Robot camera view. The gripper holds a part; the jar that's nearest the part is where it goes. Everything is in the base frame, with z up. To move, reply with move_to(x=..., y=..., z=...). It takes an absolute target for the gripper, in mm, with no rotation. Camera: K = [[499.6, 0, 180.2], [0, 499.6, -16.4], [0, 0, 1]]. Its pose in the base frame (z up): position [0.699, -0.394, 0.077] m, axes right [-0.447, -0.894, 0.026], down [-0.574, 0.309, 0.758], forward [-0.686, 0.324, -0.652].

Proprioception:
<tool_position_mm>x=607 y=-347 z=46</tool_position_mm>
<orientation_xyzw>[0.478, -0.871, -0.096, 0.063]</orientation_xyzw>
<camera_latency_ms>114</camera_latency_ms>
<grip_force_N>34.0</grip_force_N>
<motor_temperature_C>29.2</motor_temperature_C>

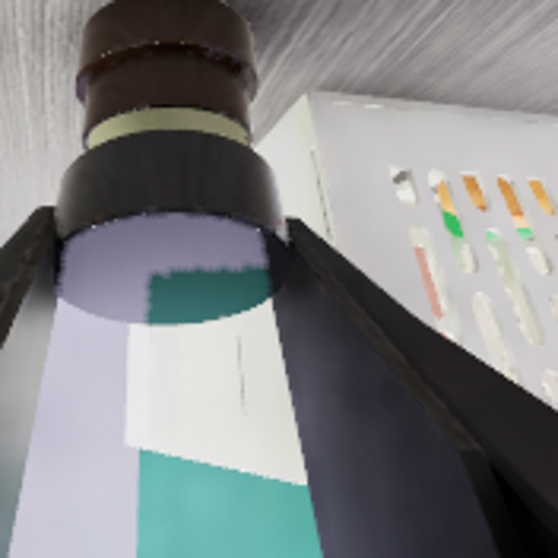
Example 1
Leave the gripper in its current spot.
move_to(x=607, y=-347, z=46)
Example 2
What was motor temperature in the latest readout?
29.2 C
